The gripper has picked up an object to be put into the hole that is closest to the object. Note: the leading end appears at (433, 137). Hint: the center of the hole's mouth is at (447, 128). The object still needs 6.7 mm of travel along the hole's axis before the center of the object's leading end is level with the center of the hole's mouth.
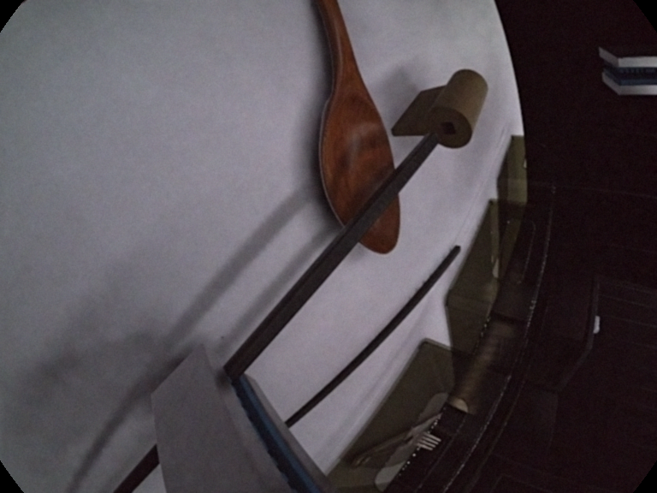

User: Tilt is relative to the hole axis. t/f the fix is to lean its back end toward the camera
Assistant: false
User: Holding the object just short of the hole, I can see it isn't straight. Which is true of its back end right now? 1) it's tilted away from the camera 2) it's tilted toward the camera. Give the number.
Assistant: 2
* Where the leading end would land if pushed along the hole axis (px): (438, 129)
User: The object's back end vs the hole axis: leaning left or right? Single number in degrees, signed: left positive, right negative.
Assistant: 6
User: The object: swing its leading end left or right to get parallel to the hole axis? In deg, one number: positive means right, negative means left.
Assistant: -6
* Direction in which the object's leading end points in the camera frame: [0.62, -0.70, 0.36]
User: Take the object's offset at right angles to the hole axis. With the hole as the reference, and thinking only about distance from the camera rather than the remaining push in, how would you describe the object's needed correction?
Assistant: Closer to the camera
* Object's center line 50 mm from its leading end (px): (373, 208)
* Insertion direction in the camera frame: [0.54, -0.78, 0.32]
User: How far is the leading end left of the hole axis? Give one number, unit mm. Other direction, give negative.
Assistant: 4
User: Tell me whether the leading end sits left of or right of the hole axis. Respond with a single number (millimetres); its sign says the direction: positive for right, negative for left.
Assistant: -4
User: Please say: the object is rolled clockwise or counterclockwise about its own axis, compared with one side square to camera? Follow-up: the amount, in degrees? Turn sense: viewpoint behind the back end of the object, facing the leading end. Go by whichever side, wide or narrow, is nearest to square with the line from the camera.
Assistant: Clockwise, 24 deg
